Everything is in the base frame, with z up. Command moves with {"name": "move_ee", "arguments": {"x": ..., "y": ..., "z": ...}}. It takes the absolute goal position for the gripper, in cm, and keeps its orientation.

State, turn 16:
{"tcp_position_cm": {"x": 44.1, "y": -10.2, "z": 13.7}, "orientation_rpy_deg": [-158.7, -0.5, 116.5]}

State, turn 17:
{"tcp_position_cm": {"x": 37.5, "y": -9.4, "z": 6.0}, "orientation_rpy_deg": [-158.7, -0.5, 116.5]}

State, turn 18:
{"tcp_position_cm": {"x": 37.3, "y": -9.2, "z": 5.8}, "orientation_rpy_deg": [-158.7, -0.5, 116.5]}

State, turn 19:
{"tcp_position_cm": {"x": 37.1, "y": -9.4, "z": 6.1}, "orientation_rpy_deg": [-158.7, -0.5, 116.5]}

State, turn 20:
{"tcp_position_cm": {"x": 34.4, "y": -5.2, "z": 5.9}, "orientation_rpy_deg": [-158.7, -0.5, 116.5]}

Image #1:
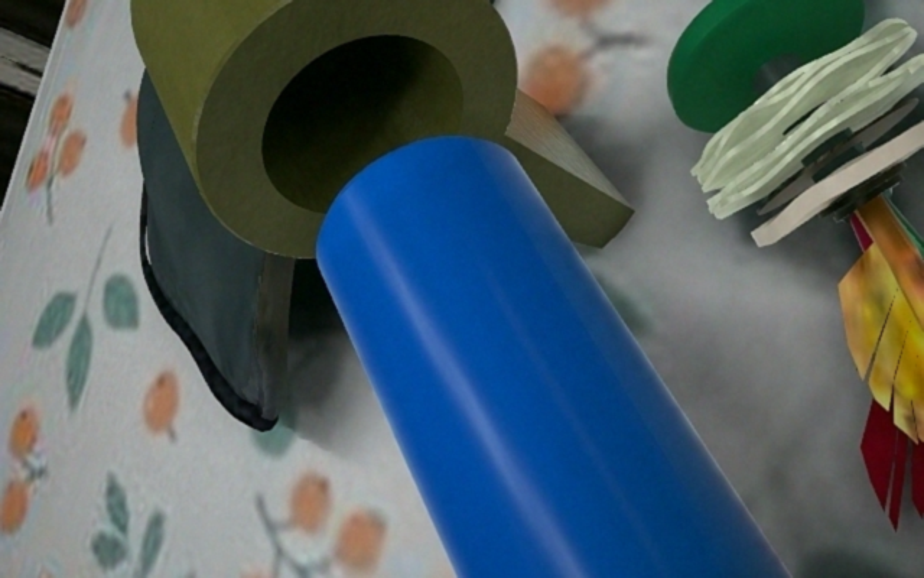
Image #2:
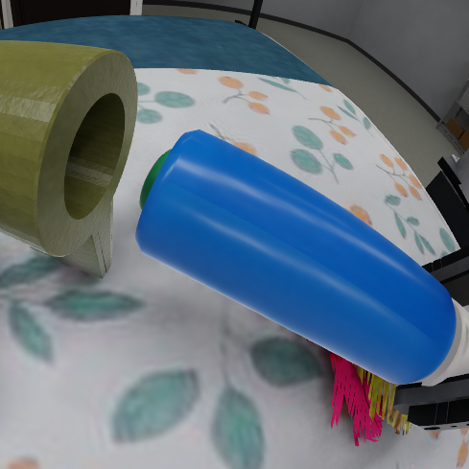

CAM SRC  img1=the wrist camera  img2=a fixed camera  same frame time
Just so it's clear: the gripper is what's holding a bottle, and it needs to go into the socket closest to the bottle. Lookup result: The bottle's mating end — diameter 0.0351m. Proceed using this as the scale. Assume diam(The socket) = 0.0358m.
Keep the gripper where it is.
{"name": "move_ee", "arguments": {"x": 34.4, "y": -5.2, "z": 5.9}}
